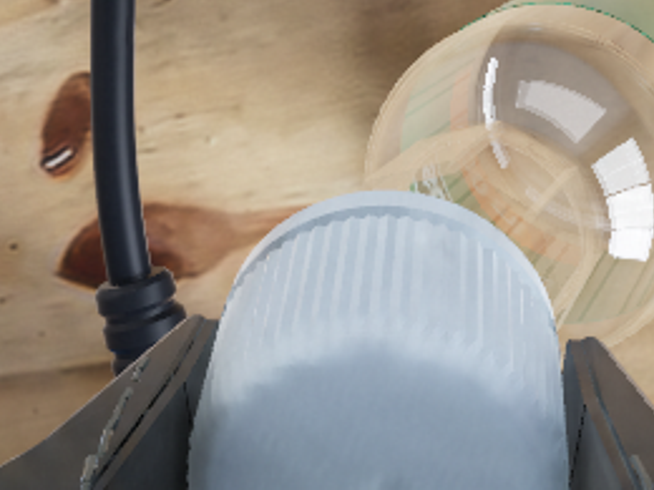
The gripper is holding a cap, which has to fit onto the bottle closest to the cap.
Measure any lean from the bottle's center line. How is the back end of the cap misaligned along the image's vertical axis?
Tilted down
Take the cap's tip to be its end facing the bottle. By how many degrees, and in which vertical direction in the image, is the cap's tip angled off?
10.9° up
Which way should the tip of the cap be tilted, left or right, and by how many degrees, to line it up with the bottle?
Right, 15.1 degrees
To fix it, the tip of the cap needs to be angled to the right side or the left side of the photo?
It needs to be angled to the right side.
